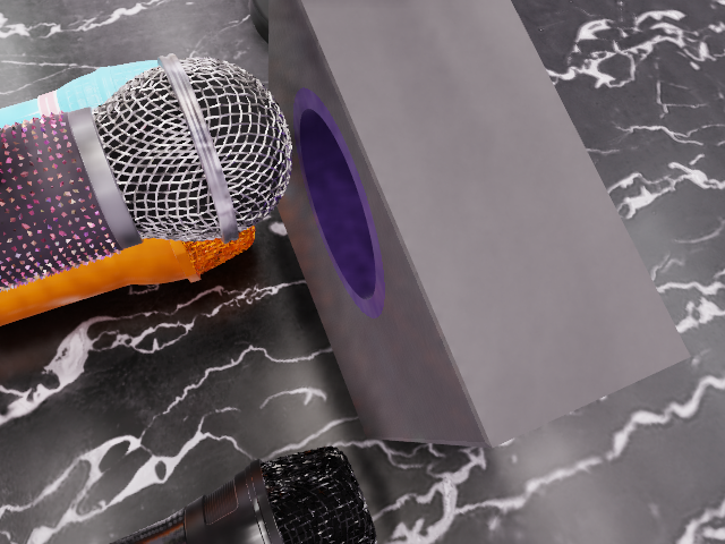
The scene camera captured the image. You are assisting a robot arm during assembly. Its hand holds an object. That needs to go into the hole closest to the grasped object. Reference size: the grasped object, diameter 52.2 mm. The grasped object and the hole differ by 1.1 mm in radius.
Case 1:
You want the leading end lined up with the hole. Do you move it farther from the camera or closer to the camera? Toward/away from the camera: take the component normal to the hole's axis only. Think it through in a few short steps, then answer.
Leading end at (285, 127), hole at (334, 207)
Gap along the axis ≈ 3.9 mm
Pushed straight in, it lands at (298, 123)
Its miss has a component of 10.1 px farther from the camera
Scale that way ≈ 0.78 px/mm
Offset = 10.1 / 0.78 = 12.9 mm
Final answer: Closer

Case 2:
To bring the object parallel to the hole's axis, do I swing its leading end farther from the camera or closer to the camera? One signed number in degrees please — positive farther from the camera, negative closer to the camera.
-1
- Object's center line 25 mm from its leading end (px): (201, 152)
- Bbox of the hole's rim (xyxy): [299, 108, 375, 299]
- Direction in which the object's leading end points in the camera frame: [0.90, -0.34, 0.26]
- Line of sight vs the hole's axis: 77 deg
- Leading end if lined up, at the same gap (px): (321, 211)
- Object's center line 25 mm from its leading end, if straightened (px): (200, 151)
